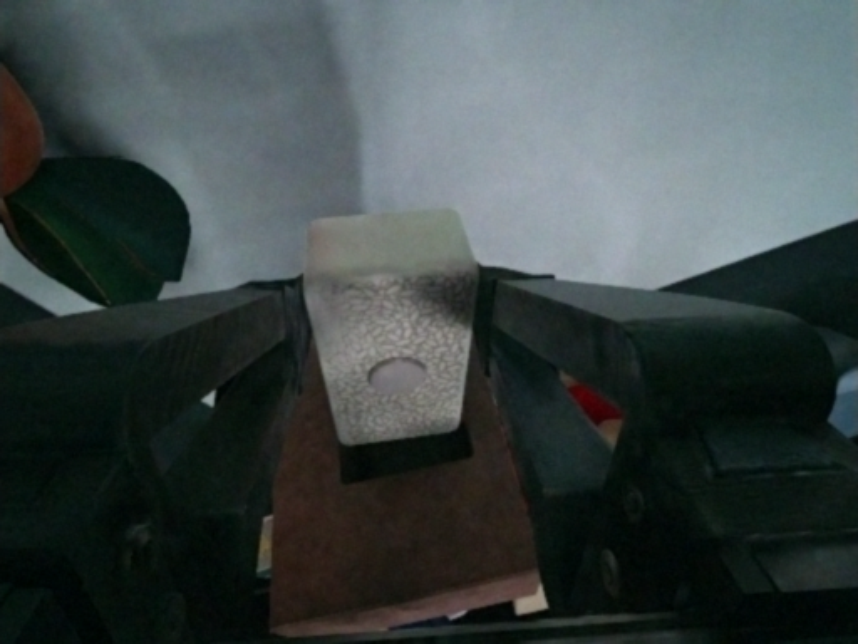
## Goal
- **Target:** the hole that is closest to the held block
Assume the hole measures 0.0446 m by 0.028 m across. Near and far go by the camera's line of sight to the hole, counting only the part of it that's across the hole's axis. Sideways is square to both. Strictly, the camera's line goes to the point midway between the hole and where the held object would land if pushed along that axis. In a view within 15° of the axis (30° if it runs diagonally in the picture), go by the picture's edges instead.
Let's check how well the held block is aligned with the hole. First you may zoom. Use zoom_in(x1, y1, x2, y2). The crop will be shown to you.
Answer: zoom_in(170, 230, 560, 620)
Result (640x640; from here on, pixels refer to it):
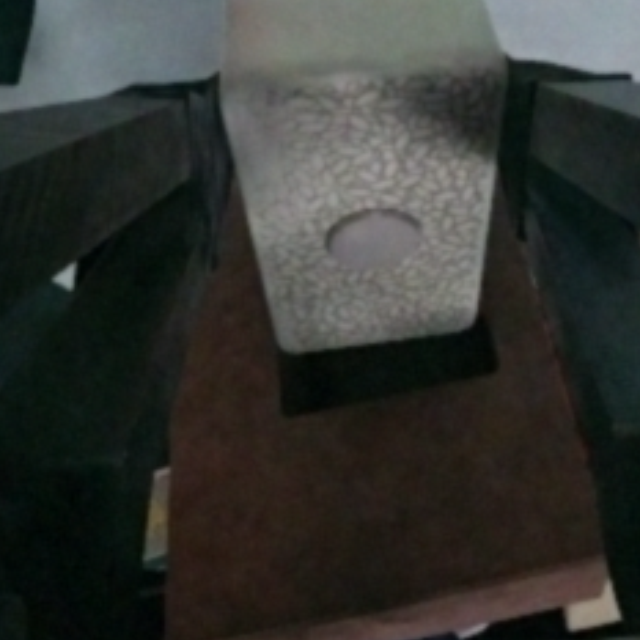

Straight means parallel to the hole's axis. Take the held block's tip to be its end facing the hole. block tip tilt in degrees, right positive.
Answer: -8.4

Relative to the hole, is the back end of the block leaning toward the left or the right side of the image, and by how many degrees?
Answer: Toward the right side, 8.4 degrees

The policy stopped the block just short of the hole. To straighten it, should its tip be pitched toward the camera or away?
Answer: Its tip should be pitched away from the camera.

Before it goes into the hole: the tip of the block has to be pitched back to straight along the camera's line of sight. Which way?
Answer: Away from the lens

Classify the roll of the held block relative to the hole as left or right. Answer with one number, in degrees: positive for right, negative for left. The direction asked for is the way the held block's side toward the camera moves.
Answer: -1.4

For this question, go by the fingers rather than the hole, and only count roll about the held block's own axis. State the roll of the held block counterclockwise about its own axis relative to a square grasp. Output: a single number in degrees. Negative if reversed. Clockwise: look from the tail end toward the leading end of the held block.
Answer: 5.0

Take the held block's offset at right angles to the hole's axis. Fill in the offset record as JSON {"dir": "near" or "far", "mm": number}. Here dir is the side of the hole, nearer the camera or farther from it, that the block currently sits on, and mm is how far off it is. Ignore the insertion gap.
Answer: {"dir": "far", "mm": 5.5}

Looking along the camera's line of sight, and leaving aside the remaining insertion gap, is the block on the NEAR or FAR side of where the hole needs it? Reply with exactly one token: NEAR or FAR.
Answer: FAR

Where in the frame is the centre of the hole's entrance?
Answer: [381, 330]

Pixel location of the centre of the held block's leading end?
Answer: [373, 295]

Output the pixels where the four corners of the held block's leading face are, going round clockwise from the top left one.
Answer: [282, 260], [451, 239], [470, 332], [285, 357]

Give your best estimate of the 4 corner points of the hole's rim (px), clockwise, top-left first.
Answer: [274, 294], [471, 251], [501, 371], [281, 419]

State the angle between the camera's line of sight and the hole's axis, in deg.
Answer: 26.2

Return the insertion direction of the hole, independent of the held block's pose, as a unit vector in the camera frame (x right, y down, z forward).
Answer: [0.12, 0.60, 0.79]

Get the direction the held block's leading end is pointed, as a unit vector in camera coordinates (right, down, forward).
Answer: [0.00, 0.67, 0.74]

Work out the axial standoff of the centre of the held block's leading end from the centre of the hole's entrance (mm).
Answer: 5.6

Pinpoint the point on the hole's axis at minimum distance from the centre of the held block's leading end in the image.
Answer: [377, 319]
